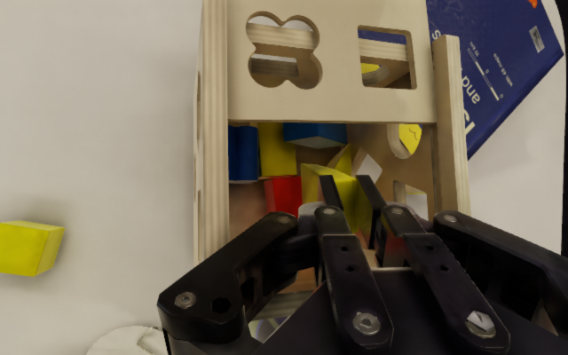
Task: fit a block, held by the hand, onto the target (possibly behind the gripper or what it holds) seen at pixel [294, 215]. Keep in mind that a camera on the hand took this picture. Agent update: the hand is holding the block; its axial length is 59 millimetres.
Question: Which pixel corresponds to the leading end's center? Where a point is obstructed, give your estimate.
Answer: [310, 183]

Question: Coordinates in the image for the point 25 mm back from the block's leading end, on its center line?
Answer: [323, 191]

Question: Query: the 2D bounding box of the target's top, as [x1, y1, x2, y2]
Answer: [272, 175, 316, 257]

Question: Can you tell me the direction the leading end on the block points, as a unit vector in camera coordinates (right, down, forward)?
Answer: [-0.24, -0.20, 0.95]

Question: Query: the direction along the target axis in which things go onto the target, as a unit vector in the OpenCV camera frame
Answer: [-0.30, 0.09, 0.95]

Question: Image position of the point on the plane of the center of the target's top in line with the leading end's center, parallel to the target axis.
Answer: [297, 185]

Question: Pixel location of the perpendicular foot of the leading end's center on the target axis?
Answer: [307, 216]

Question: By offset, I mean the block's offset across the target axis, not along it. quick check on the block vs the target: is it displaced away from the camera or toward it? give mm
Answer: away from the camera, 4 mm

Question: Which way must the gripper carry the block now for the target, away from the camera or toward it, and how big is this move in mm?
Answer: Toward the camera, 4 mm.

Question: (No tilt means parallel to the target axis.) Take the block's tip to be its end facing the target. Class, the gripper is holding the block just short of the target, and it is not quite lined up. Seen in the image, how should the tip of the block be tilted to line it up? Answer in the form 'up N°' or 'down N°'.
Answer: down 16.1°

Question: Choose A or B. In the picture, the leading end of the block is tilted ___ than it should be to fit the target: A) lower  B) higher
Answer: B

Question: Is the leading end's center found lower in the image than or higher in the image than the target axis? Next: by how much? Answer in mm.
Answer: higher, 23 mm

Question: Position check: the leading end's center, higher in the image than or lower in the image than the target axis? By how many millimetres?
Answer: higher, 23 mm

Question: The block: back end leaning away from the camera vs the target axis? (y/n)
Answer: no

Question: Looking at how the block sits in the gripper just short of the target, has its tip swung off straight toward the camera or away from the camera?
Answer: Its tip has swung 3.7° away from the camera.
